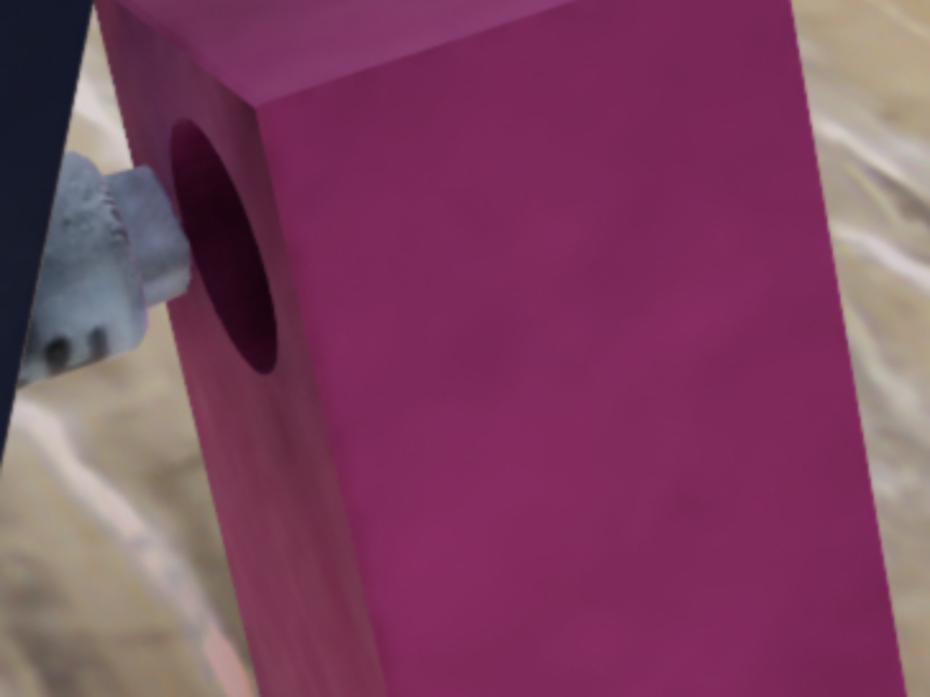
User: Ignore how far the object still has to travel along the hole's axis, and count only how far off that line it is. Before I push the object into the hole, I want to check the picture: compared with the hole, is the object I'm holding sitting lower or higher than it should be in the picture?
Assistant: higher
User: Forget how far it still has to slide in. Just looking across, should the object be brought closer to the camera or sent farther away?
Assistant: closer
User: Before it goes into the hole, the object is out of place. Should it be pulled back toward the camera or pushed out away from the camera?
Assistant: Pulled back
